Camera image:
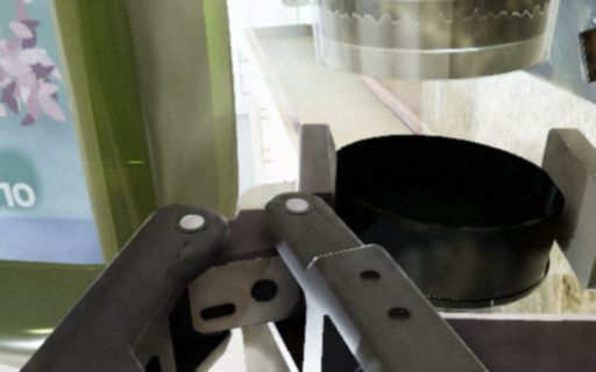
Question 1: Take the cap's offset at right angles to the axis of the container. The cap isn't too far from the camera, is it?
Yes, it is.
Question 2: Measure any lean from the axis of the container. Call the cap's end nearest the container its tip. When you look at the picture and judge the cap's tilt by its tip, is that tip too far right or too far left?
The tip is too far right.
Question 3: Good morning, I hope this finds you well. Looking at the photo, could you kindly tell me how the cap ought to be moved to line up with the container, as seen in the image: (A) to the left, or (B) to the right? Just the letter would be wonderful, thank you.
A
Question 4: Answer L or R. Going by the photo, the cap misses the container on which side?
R
